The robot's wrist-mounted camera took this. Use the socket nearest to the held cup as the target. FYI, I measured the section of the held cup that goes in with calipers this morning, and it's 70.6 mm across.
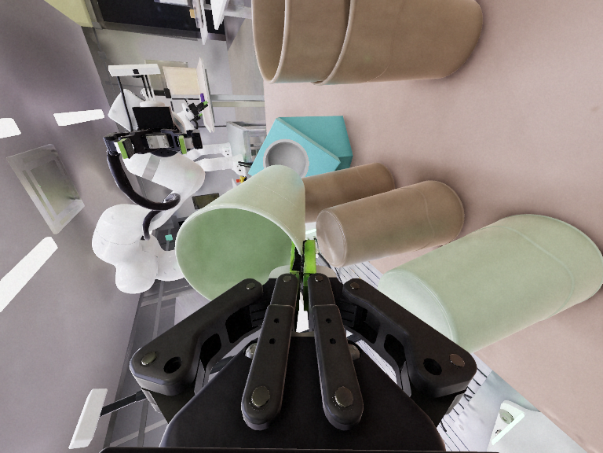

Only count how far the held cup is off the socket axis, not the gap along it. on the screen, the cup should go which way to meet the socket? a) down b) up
b
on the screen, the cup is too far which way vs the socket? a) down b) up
a
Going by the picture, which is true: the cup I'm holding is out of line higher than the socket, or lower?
lower
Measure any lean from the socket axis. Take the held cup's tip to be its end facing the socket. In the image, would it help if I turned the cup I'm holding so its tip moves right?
No
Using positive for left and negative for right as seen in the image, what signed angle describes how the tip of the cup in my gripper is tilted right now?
-3.1°
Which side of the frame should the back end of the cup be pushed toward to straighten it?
Right
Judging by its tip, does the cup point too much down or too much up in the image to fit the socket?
down
